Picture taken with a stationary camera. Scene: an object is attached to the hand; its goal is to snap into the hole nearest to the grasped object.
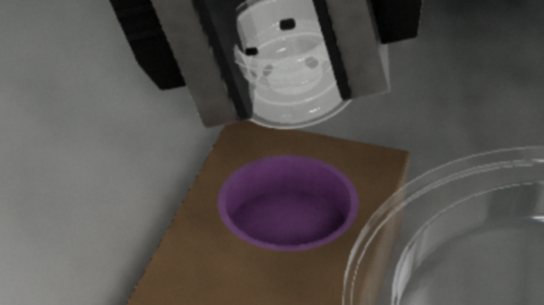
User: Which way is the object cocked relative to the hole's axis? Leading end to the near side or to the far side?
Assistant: Far side
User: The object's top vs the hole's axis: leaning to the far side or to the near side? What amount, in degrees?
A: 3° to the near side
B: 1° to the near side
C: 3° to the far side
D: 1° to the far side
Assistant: A
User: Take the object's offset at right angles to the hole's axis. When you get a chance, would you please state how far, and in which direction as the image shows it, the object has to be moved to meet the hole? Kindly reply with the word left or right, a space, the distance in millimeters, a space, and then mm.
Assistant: left 1 mm
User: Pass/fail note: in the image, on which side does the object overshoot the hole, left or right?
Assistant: Right
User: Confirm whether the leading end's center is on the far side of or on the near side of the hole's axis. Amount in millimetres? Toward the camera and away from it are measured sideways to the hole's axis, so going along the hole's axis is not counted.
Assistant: Near side, 3 mm
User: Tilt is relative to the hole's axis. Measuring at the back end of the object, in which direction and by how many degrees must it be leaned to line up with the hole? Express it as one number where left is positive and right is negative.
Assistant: -11°
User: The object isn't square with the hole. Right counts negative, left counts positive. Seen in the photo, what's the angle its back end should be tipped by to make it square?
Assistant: -11°
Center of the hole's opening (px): (288, 200)
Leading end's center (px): (298, 88)
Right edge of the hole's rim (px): (351, 201)
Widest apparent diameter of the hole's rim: 126 px
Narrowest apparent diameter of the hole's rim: 85 px
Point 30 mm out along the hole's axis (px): (289, 52)
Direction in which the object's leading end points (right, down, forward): [0.20, 0.67, 0.71]
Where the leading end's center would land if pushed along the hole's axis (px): (296, 214)
